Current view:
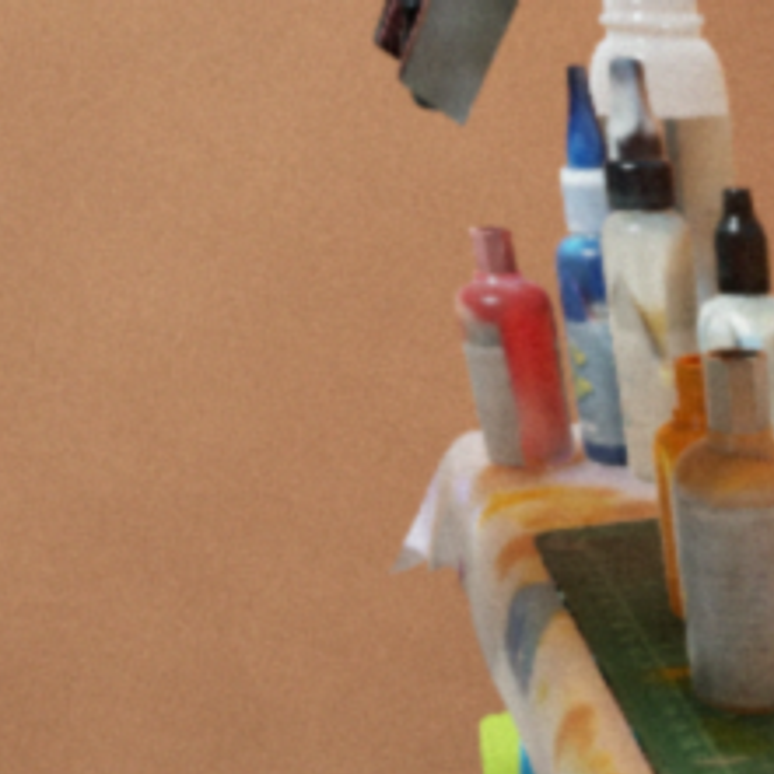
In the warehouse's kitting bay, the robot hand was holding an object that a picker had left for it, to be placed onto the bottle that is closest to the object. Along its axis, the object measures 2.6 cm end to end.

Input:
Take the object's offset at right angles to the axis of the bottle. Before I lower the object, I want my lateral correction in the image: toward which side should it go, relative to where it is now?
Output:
The right.

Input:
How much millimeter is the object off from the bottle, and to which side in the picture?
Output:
8.0 mm to the left

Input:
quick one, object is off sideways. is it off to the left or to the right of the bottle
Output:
to the left

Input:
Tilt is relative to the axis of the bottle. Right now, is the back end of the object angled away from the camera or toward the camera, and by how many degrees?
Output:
Toward the camera, 19 degrees

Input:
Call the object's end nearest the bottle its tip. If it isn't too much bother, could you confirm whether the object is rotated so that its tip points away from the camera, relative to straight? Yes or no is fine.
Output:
Yes

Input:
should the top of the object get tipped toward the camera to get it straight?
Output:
no
